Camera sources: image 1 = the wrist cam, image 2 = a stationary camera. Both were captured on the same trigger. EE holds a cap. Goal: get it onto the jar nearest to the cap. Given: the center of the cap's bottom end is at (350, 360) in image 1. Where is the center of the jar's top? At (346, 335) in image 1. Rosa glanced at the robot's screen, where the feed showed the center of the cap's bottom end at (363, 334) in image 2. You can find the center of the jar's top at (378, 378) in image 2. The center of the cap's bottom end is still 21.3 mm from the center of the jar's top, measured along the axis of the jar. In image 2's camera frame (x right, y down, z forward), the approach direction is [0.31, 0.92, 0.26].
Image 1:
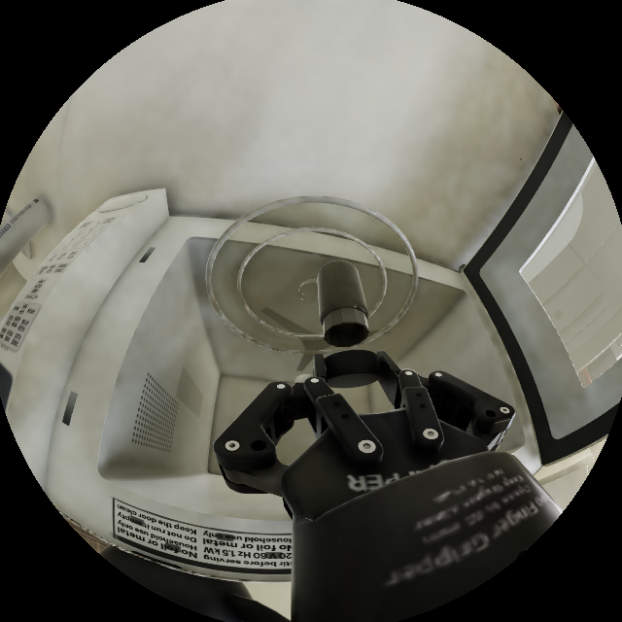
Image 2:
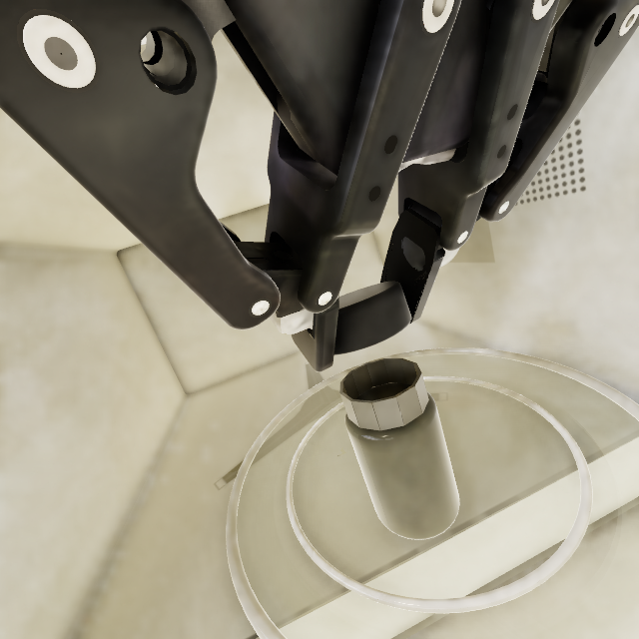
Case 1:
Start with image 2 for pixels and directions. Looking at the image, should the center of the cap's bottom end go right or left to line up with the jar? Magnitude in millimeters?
1 mm right
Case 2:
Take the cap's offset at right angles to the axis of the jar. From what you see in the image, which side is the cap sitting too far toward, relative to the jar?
The left
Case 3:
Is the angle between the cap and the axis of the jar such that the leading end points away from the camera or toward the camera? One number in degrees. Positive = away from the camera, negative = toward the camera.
-6
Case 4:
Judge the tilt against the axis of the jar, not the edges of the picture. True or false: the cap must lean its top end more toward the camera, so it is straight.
True
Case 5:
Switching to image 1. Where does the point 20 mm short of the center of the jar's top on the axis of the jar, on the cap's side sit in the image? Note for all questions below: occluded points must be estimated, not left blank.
(349, 357)
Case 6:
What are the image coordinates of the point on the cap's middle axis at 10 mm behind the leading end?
(351, 372)
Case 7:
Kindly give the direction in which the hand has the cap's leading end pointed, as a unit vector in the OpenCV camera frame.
[-0.02, -0.83, 0.55]
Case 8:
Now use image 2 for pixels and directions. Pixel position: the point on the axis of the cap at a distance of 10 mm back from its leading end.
(355, 313)
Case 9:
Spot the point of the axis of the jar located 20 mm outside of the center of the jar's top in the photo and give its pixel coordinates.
(366, 337)
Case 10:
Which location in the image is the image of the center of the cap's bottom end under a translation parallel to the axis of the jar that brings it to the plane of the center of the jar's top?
(376, 377)
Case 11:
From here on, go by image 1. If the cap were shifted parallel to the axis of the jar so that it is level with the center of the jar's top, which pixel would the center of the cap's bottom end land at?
(346, 336)
